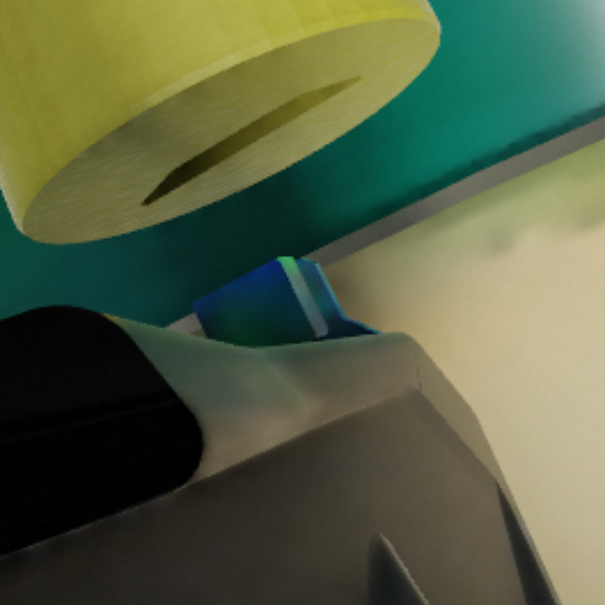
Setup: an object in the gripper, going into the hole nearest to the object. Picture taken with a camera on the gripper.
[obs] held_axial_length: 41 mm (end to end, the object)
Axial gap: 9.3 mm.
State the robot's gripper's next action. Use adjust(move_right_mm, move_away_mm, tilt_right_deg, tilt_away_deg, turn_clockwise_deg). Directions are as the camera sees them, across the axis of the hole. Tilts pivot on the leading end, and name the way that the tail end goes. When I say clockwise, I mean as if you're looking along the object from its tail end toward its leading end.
adjust(4.4, -6.6, 0, -1, 0)
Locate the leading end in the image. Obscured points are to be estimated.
(243, 278)
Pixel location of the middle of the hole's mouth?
(236, 142)
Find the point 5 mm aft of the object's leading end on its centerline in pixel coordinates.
(269, 331)
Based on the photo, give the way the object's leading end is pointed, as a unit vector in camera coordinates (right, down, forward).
[-0.44, -0.87, 0.22]
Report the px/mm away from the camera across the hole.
3.0
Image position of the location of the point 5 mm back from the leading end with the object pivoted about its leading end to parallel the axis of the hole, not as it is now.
(269, 331)
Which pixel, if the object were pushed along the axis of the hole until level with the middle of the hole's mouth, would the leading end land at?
(197, 181)
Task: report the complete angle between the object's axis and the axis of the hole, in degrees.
1.2
